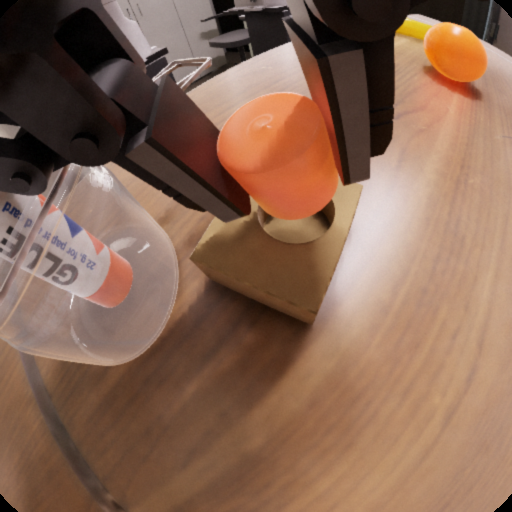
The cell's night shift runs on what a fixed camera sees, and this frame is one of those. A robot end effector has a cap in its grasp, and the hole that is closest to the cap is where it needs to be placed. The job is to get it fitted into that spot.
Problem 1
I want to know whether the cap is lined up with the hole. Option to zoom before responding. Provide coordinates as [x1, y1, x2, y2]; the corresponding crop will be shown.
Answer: [190, 40, 400, 250]
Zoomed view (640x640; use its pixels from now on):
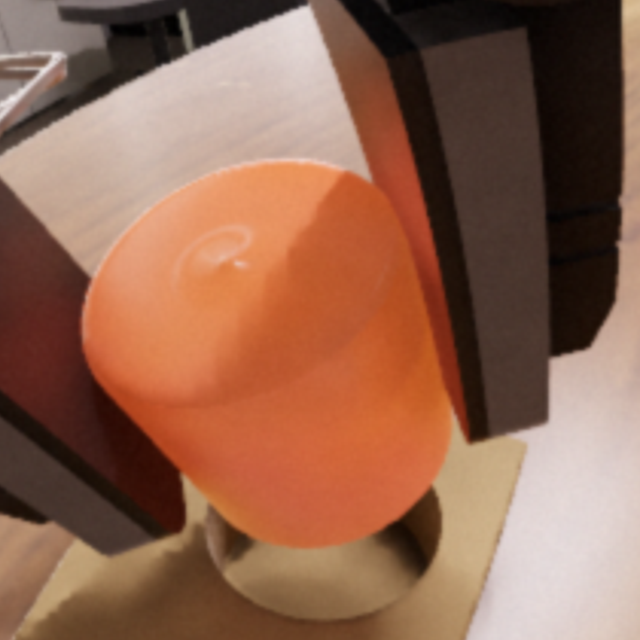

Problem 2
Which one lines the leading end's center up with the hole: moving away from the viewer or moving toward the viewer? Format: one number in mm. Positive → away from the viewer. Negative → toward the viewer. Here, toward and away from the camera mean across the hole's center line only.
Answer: 0

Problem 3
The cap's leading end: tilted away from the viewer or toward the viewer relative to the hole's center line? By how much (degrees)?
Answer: Away, 10 degrees

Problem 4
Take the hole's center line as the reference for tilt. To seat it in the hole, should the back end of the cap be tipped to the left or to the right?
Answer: right

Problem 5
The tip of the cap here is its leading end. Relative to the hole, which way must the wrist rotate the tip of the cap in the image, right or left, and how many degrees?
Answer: Left, 14 degrees

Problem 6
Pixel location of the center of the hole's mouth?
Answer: [323, 514]

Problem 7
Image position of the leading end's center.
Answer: [319, 426]

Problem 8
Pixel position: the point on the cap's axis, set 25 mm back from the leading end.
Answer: [227, 262]

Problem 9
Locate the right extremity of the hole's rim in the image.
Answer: [441, 510]

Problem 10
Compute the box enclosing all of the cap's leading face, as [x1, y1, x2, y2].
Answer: [196, 322, 452, 548]

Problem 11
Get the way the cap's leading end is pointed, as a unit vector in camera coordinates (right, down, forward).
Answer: [0.40, 0.24, 0.89]

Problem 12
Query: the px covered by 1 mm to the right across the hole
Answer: 8.4

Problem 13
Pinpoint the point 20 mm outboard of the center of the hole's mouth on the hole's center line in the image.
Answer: [315, 394]

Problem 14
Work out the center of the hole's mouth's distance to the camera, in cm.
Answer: 8.7 cm

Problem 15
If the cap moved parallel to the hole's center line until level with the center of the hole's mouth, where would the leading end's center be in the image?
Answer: [324, 512]

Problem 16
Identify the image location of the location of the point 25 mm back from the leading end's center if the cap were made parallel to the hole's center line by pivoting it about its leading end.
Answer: [301, 215]
